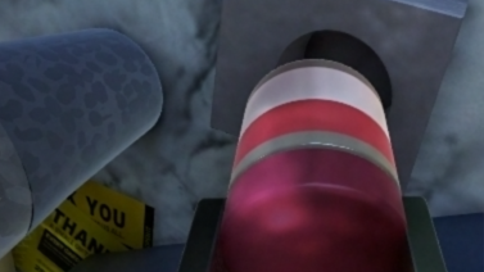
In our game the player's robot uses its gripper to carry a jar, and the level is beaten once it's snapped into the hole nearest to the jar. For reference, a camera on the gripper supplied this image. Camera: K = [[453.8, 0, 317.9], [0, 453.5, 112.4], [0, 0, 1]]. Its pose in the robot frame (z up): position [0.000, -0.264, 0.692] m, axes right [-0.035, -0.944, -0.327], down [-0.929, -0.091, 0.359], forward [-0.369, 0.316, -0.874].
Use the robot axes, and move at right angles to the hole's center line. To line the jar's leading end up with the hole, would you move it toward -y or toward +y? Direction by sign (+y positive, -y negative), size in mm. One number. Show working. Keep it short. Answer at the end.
Move to the right ≈ -2.2 mm, along [-0.04, -1.00, 0.00]
Move toward the bottom of the picture ≈ 0.1 mm, along [-1.00, 0.04, 0.00]
y: -2.2 × -1.0 + 0.1 × 0.04 = 2.2 mm
=> 2.2
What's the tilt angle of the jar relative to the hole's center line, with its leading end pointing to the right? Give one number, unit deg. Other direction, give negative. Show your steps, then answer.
Leading end at (314, 116)
50 mm back along its center line: (314, 242)
If it were straight, that would be at (239, 197)
The difference has a component of 67.4 px to the right
At about 4.12 px/mm, that's 67.4 / 4.12 = 16.4 mm
Its back end leans asin(16.4 / 50) = 19° that way, so its leading end points to the left
=> -19
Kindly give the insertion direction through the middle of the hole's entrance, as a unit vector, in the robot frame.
[0.00, 0.00, -1.00]
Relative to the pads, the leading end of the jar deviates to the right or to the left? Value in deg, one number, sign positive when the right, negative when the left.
0
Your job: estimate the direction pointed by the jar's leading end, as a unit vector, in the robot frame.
[0.24, 0.32, -0.92]
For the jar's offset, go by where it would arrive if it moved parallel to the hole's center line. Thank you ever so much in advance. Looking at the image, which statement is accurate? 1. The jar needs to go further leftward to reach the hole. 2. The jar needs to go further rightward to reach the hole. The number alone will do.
1
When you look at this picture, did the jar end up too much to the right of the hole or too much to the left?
right
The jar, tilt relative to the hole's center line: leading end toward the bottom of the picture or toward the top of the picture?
up
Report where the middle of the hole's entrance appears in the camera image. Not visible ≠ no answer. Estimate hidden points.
(330, 92)
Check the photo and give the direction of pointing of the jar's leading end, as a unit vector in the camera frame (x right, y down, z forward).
[-0.01, -0.58, 0.82]
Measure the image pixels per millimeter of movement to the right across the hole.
2.6
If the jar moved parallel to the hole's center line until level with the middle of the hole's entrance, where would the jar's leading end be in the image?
(335, 92)
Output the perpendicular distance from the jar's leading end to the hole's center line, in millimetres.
2.2 mm
